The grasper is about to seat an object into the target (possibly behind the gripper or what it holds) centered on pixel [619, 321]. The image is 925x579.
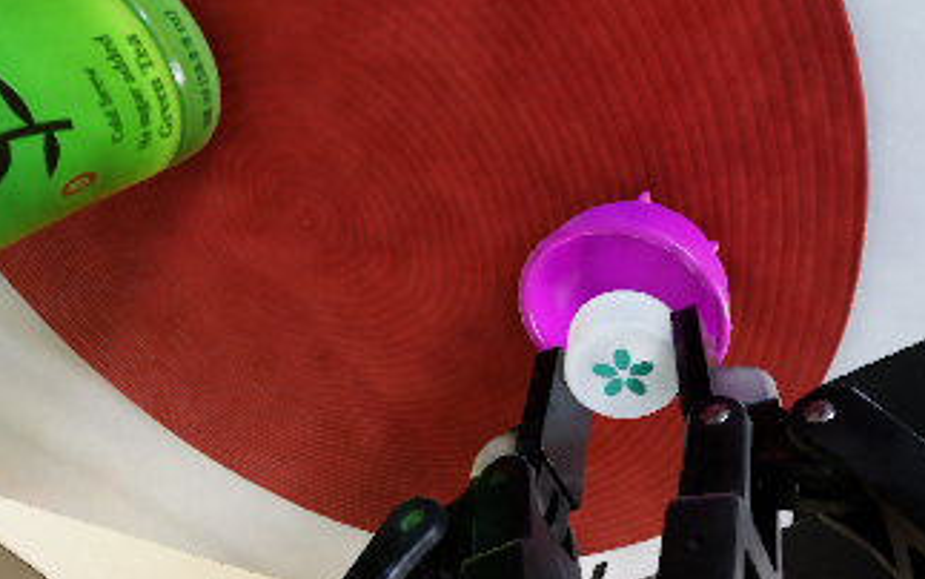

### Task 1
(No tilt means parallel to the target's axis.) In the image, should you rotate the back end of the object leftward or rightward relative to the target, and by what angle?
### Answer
Leftward, 12°
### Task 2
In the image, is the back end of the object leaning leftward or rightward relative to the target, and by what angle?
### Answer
Rightward, 12°
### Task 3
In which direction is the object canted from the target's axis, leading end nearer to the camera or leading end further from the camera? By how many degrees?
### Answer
further, 7 degrees
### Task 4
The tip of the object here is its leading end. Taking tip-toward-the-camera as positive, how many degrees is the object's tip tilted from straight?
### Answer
-7 degrees
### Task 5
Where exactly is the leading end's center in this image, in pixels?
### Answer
x=625, y=337
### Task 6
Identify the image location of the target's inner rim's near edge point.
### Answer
x=653, y=243
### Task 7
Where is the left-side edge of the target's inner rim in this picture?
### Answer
x=529, y=281
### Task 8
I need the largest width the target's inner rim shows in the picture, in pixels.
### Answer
197 px
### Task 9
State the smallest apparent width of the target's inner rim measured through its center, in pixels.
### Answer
154 px
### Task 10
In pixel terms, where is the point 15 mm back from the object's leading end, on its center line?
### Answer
x=623, y=372
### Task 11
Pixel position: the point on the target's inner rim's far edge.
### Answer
x=591, y=385
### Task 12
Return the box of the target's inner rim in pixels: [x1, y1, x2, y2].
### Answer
[527, 234, 717, 396]
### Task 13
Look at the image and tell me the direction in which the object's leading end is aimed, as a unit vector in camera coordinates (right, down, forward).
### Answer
[0.03, -0.53, 0.84]
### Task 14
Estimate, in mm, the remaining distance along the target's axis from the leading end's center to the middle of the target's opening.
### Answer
6 mm
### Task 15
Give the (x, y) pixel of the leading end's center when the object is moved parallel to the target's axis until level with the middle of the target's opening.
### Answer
x=630, y=325
